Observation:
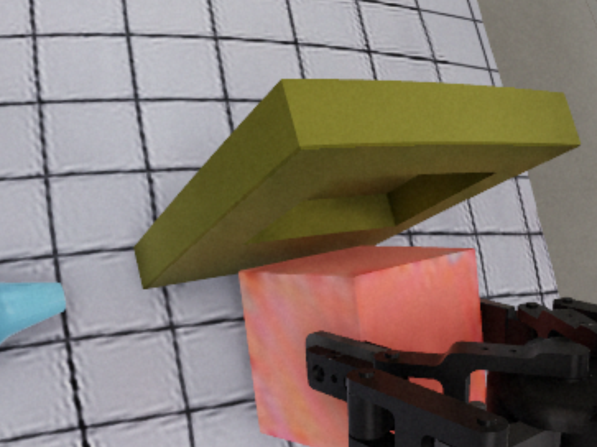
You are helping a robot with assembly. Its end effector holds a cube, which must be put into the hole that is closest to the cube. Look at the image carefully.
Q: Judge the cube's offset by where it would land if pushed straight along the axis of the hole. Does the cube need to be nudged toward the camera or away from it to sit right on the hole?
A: Toward it
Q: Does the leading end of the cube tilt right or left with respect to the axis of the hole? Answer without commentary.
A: right
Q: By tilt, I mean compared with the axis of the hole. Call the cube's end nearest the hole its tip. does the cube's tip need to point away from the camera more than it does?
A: yes
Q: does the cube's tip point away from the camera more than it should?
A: no
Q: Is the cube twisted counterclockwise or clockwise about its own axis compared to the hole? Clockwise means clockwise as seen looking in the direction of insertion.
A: clockwise
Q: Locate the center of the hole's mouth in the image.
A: (368,207)
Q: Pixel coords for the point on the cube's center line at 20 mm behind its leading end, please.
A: (363,305)
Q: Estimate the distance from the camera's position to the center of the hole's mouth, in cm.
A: 27.9 cm
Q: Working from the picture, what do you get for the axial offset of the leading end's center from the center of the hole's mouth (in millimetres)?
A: 13.3 mm
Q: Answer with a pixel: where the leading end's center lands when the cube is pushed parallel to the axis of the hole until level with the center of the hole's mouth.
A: (350,226)
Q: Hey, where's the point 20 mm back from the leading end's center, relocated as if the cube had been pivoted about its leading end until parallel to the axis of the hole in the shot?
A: (370,304)
